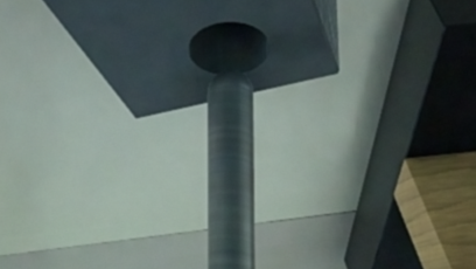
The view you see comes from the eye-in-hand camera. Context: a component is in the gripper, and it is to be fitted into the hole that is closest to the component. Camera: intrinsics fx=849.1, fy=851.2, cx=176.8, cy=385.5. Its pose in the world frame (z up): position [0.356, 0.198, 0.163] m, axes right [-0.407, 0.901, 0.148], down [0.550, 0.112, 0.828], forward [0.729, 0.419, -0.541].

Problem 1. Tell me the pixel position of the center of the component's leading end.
(230, 72)
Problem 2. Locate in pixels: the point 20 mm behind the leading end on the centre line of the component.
(231, 219)
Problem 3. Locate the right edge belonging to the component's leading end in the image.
(250, 71)
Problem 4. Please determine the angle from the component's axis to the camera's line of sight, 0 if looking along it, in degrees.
62 degrees
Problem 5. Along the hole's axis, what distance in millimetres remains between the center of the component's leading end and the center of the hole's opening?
3.2 mm
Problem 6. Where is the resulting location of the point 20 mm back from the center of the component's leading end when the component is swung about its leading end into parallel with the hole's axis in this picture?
(230, 211)
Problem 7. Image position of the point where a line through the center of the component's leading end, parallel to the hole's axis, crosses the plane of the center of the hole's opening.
(230, 51)
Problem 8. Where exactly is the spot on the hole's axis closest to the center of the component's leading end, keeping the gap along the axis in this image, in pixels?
(228, 70)
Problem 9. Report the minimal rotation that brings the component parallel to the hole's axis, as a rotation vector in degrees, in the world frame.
[4, -6, -1]
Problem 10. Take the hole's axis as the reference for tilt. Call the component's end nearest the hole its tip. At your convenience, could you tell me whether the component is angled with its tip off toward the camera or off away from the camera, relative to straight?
Toward
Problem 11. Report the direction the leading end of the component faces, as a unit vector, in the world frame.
[-0.45, -0.05, -0.89]
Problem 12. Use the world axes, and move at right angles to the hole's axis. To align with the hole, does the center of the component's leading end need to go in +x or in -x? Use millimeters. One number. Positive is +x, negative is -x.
-0.2
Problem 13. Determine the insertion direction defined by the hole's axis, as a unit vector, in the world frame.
[-0.34, 0.02, -0.94]
